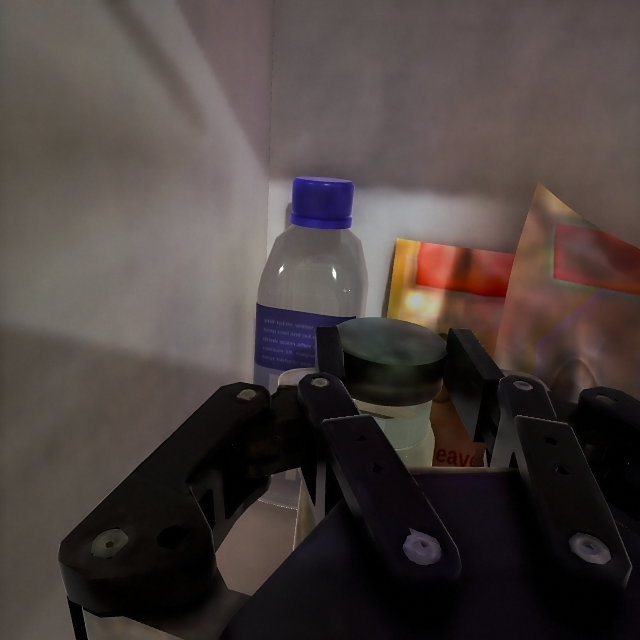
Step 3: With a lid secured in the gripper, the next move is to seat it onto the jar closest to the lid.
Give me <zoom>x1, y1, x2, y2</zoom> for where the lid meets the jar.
<zoom>280, 280, 490, 490</zoom>
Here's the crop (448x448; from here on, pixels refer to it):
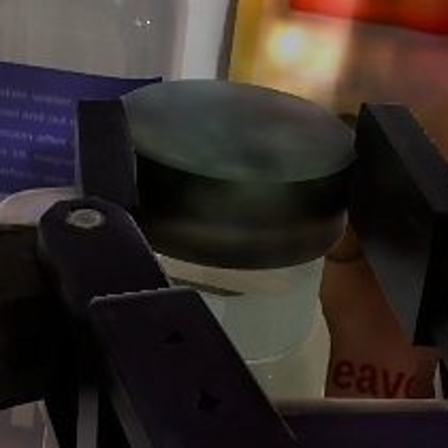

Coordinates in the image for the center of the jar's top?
(215, 240)

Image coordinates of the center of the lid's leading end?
(219, 205)

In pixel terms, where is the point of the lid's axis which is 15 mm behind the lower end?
(230, 127)

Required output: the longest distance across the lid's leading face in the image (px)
252 px

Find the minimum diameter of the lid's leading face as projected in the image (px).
112 px

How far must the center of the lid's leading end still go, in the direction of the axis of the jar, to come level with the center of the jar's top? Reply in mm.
6.1 mm

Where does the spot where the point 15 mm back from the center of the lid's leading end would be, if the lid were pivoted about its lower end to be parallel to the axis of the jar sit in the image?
(229, 127)

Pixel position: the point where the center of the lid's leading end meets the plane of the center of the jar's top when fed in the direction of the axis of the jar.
(215, 235)

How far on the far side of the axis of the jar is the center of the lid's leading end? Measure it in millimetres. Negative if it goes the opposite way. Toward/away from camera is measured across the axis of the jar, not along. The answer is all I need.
2.0

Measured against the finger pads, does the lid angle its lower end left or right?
Left
